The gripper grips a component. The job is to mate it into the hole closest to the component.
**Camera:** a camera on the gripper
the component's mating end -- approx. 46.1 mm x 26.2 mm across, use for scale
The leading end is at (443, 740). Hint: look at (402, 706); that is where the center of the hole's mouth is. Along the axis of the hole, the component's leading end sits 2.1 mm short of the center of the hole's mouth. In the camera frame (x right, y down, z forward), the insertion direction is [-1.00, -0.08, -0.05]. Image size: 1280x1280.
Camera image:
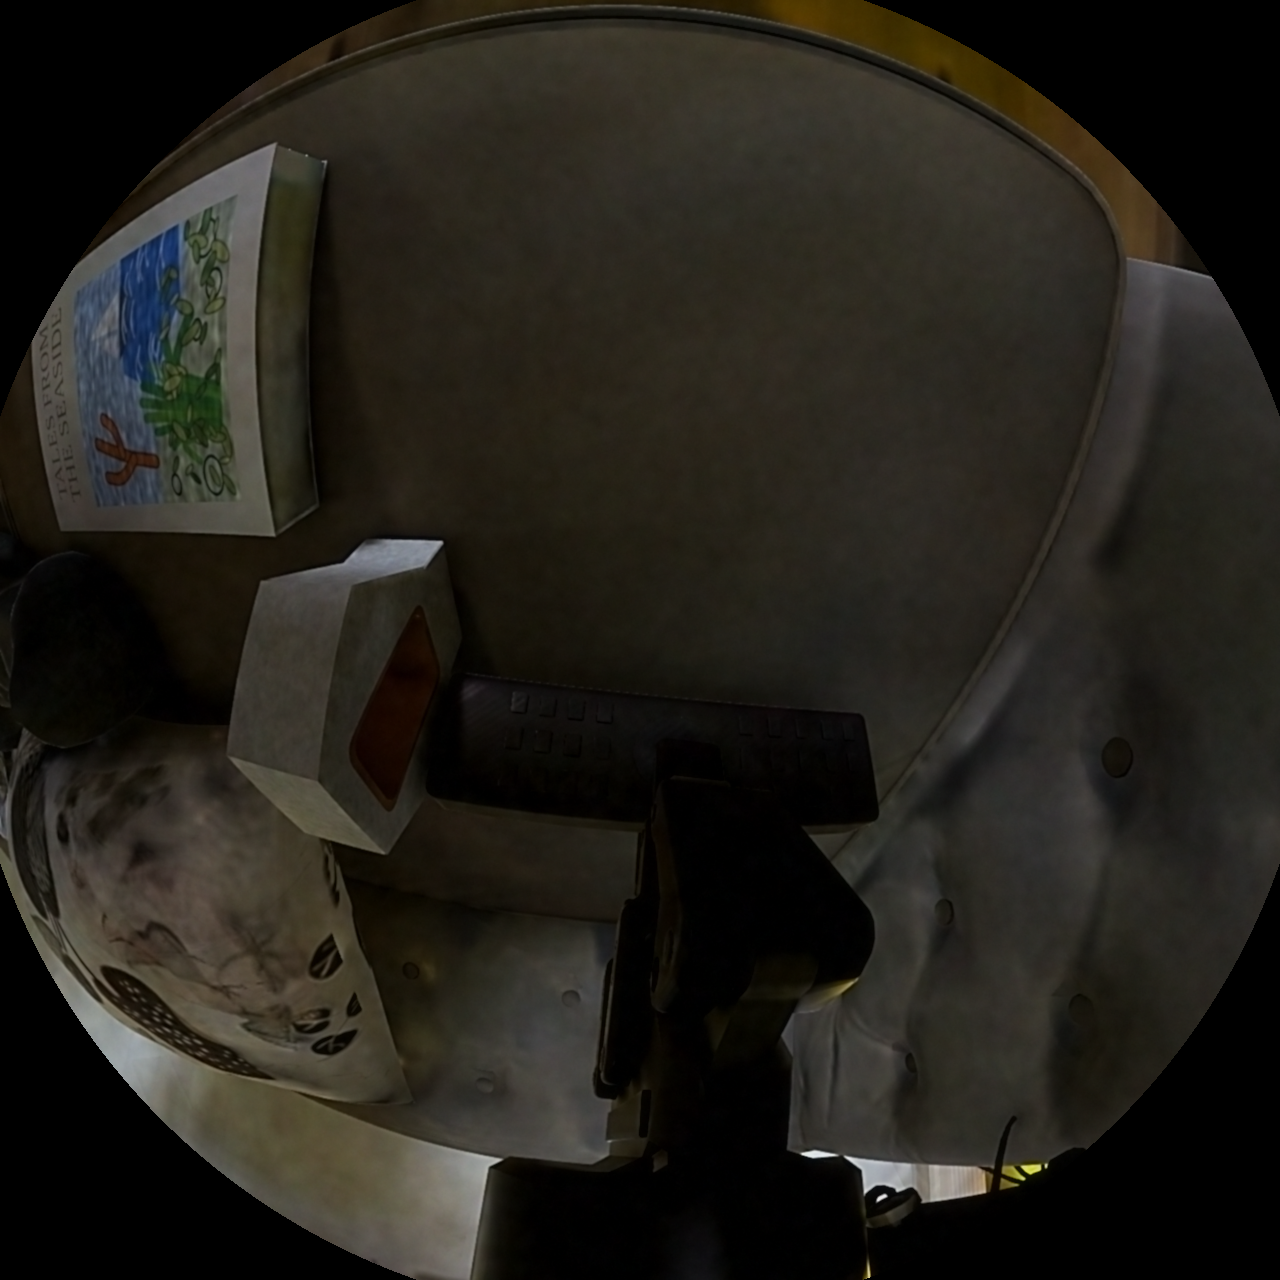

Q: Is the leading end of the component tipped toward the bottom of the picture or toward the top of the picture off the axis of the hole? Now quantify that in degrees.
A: 1 degree up
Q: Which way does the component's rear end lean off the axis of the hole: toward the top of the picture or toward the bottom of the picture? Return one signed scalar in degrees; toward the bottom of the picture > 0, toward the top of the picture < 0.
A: 1
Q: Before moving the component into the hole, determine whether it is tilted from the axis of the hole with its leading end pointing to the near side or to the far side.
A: Near side
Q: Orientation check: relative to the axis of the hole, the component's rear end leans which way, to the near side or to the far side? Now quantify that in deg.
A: 4 degrees to the far side
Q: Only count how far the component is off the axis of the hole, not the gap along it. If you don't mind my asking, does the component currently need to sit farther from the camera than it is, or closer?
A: closer
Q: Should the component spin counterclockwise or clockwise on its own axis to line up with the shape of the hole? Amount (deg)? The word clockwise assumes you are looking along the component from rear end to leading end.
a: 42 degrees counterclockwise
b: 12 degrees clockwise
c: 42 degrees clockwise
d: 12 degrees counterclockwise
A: b
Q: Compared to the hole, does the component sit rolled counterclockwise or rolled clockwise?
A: Counterclockwise
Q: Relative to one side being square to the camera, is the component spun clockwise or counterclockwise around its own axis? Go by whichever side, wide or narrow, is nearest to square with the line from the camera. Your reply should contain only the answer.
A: Clockwise
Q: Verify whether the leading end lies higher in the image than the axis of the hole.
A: No
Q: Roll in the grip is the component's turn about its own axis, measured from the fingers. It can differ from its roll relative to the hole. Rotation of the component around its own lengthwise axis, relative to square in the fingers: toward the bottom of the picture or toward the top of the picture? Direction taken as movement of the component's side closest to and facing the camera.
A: Down
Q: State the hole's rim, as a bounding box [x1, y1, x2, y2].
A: [351, 608, 438, 806]
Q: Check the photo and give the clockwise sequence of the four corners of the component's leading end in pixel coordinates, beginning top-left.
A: (449, 670), (461, 700), (439, 807), (421, 790)
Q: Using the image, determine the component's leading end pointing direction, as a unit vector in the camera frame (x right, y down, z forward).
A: [-0.99, -0.12, -0.11]
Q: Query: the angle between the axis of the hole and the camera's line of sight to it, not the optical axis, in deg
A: 64
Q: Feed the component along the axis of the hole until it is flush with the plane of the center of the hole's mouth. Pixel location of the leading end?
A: (438, 739)
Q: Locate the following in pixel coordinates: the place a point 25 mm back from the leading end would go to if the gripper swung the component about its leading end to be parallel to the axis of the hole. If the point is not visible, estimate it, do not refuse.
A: (509, 748)
